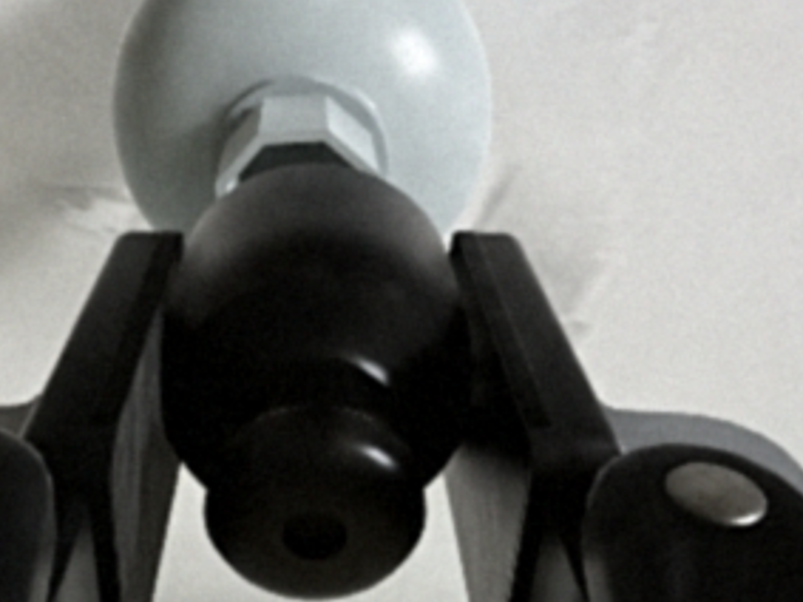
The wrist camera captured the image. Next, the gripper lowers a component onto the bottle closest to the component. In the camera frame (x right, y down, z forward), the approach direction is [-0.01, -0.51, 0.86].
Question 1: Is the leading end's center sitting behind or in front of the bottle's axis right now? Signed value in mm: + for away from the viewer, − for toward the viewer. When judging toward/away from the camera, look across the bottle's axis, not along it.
-3
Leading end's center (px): (315, 289)
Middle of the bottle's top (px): (299, 210)
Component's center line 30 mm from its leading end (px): (315, 474)
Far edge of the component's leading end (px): (314, 401)
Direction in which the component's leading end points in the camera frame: [0.00, -0.51, 0.86]
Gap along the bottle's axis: 29 mm
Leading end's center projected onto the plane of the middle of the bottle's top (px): (313, 187)
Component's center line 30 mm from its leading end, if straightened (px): (317, 473)
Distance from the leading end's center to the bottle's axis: 4 mm
